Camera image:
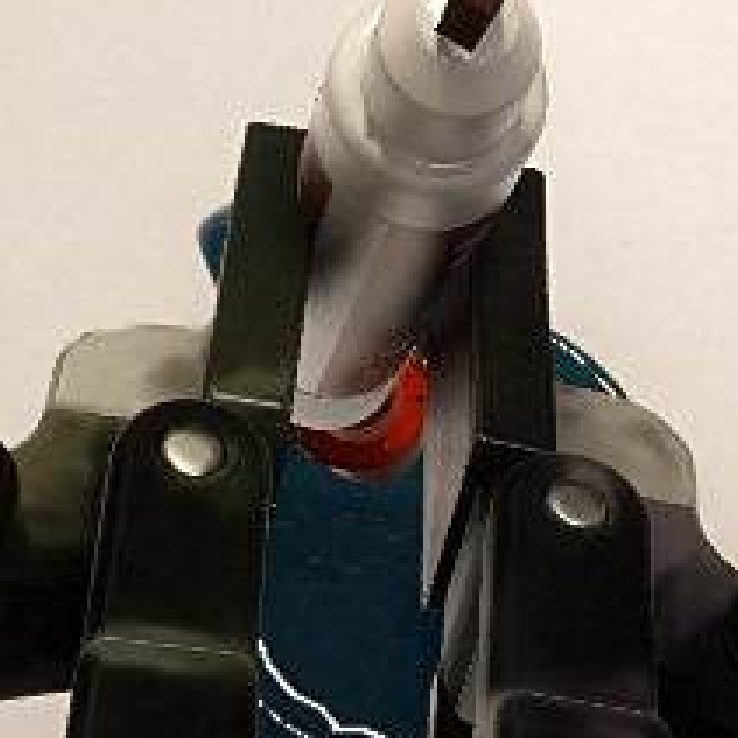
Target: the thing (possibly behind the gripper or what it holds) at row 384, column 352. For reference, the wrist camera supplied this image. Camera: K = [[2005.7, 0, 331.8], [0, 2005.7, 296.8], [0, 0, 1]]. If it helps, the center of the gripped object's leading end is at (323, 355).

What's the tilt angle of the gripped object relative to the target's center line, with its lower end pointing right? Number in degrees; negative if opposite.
-12
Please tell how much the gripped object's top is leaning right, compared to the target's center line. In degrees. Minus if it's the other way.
12
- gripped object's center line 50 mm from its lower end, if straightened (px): (268, 231)
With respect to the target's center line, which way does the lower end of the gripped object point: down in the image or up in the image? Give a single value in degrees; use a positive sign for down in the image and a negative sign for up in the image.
-1
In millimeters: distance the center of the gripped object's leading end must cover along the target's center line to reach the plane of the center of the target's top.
Unclear from nearly end-on: roughly 0 to 9 mm. A look from the side would settle it.
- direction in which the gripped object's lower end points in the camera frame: [-0.10, 0.25, 0.96]
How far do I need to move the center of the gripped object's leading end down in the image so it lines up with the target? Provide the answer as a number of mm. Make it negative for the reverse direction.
3.2
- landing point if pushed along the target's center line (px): (325, 359)
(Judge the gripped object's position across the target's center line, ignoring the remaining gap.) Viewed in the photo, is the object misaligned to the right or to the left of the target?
Left
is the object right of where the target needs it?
no
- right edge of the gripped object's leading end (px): (398, 357)
